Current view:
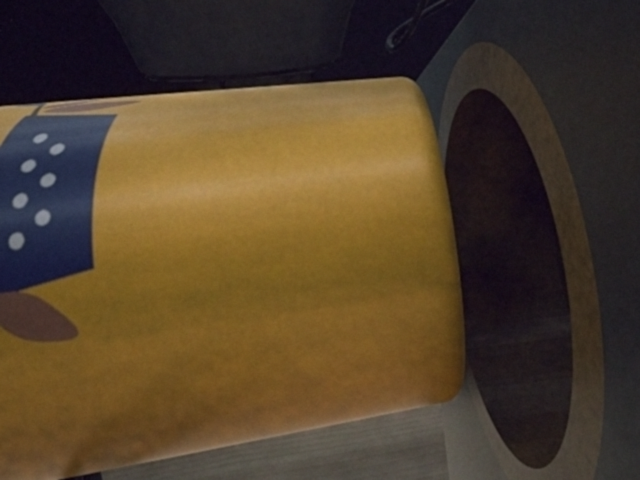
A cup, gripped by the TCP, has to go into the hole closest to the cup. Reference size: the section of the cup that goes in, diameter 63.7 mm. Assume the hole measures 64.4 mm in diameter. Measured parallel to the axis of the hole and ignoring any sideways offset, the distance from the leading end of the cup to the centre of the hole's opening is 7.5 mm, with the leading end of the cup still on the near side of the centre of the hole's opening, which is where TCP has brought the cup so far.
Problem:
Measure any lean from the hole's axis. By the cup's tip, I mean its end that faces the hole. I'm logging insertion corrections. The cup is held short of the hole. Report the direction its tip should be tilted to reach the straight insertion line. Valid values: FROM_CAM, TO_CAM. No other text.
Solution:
FROM_CAM
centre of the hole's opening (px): (487, 273)
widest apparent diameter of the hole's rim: 384 px
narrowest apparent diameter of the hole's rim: 114 px
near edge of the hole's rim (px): (565, 275)
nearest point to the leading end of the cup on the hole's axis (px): (445, 279)
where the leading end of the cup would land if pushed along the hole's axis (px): (475, 231)

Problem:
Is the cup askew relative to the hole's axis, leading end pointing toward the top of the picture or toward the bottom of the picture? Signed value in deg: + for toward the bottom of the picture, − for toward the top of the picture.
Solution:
0
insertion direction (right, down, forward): [0.99, -0.13, -0.03]
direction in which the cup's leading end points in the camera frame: [0.98, -0.14, -0.12]
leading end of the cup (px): (435, 236)

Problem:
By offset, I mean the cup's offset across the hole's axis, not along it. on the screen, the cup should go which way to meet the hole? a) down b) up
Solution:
a

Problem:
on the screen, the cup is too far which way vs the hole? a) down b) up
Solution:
b

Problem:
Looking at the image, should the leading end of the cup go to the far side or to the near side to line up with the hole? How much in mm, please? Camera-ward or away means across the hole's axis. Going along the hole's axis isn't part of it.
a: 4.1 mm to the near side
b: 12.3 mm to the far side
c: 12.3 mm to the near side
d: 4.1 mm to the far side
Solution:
a

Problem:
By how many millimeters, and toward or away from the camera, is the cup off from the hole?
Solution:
4.1 mm away from the camera.
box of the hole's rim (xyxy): [443, 88, 572, 468]
